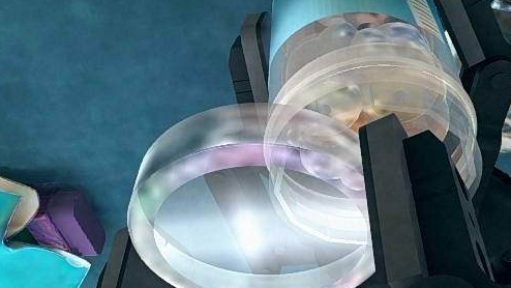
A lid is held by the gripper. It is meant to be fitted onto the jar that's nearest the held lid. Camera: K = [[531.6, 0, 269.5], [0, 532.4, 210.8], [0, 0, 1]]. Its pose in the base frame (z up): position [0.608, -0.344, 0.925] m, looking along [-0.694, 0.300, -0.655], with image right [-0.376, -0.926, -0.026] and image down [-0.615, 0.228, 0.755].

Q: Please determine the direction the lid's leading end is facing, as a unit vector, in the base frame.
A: [0.00, 0.00, -1.00]
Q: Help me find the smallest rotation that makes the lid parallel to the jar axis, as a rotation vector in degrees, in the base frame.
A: [0, 0, 0]
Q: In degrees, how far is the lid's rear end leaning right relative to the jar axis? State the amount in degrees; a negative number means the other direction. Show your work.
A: Leading end at x=263, y=203
10 mm back along its center line: x=261, y=239
If it were straight, that would be at x=261, y=239
The difference has a component of 0.1 px left
At about 4.72 px/mm, that's 0.1 / 4.72 = 0.0 mm
Its rear end leans asin(0.0 / 10) = 0° that way
Answer: 0
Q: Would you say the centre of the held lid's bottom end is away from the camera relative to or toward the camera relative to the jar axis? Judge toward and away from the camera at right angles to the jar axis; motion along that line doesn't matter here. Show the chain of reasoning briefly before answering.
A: Leading end at x=263, y=203, jar at x=375, y=184
Gap along the axis ≈ 12.9 mm
Pushed straight on, it lands at x=264, y=163
Its miss has a component of 27.0 px toward the camera
Scale that way ≈ 2.92 px/mm
Offset = 27.0 / 2.92 = 9.2 mm
Answer: toward
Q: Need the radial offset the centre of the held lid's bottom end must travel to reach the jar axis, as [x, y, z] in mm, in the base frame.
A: [-16.1, -22.9, 0.0]
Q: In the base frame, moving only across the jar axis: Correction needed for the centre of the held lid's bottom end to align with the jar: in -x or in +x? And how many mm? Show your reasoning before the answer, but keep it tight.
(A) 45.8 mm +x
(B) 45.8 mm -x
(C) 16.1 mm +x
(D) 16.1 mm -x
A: Move right ≈ 26.4 mm, along [-0.27, -0.96, 0.00]
Move away from the camera ≈ 9.3 mm, along [-0.96, 0.27, 0.00]
x: 26.4 × -0.27 + 9.3 × -0.96 = -16.1 mm
Answer: D
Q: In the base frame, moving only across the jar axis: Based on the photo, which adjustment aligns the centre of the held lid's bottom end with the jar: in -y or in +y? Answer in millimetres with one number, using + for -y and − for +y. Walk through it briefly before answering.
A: Move right ≈ 26.4 mm, along [-0.27, -0.96, 0.00]
Move away from the camera ≈ 9.3 mm, along [-0.96, 0.27, 0.00]
y: 26.4 × -0.96 + 9.3 × 0.27 = -22.8 mm
Answer: +22.8
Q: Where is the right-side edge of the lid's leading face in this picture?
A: x=389, y=197
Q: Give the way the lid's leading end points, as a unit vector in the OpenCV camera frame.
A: [0.03, -0.75, 0.66]
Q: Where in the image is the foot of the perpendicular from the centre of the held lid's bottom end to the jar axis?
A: x=381, y=224
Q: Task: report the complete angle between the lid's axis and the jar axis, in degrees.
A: 0°
